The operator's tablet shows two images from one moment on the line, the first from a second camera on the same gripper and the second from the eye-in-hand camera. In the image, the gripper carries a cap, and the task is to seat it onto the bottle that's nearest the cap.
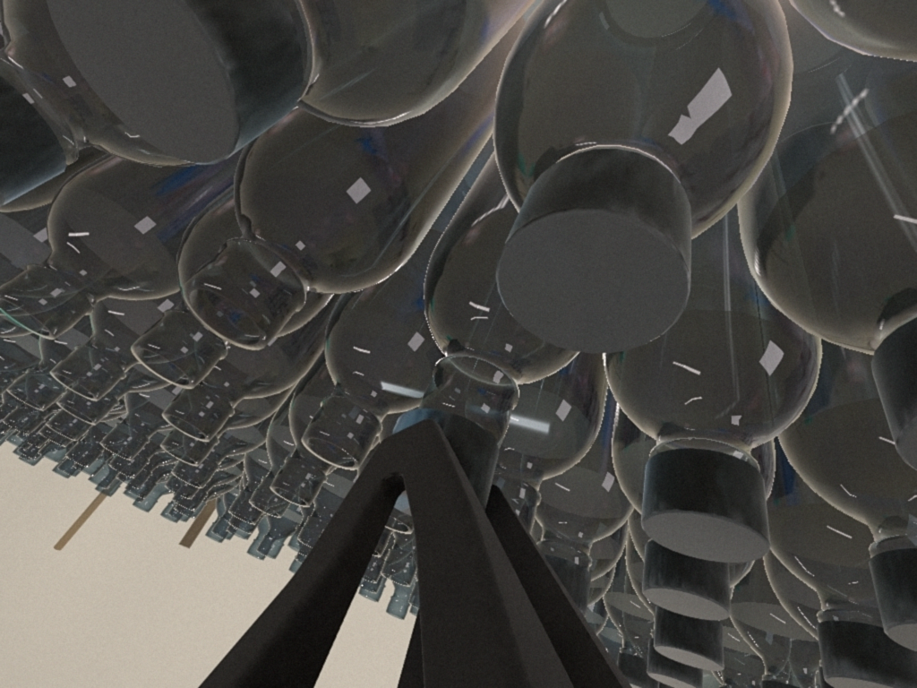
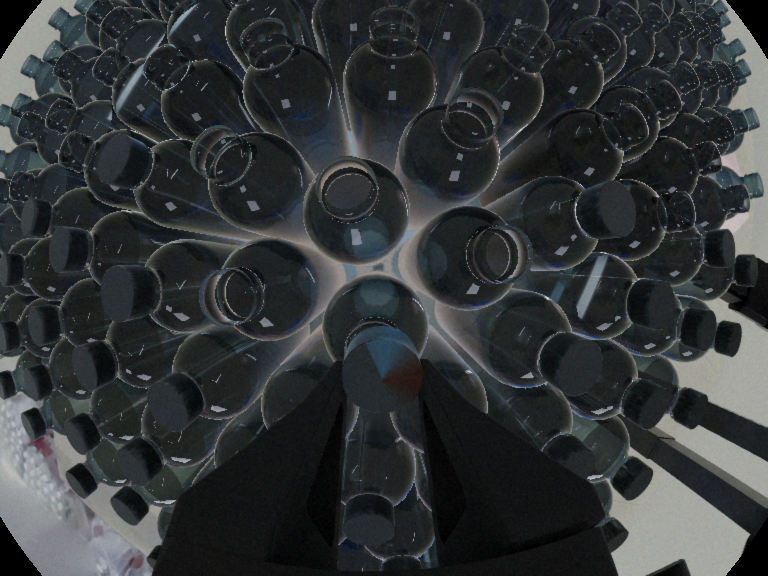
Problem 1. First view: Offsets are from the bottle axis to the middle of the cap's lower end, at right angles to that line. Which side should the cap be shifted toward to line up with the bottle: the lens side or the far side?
the far side
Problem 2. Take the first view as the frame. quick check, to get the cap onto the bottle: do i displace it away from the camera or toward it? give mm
away from the camera, 2.4 mm
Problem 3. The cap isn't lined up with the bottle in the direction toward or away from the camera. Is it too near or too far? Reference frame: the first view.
Too near
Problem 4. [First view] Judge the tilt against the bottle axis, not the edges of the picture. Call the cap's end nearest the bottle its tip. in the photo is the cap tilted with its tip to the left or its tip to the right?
left
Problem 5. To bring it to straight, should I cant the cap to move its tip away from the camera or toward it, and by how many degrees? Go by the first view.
Tip toward the camera, 3°
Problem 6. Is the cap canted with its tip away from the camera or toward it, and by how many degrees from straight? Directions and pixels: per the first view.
Tip away from the camera, 3°
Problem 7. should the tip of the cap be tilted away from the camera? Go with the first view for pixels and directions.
no
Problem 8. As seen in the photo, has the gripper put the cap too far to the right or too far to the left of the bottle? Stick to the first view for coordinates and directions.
It has put it too far to the left.
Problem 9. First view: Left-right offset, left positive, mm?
1.7 mm
